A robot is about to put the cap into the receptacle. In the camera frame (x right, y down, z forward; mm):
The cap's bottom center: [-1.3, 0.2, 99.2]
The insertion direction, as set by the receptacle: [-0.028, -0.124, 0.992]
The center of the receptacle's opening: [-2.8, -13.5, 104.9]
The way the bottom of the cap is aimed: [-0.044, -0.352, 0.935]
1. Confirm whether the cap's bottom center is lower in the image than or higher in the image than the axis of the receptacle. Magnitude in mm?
lower, 12.9 mm

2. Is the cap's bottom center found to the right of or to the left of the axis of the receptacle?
right

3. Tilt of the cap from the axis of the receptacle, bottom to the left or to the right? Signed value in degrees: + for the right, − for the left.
-1

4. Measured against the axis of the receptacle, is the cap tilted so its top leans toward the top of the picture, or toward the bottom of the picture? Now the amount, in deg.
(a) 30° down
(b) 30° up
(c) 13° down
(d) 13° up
c
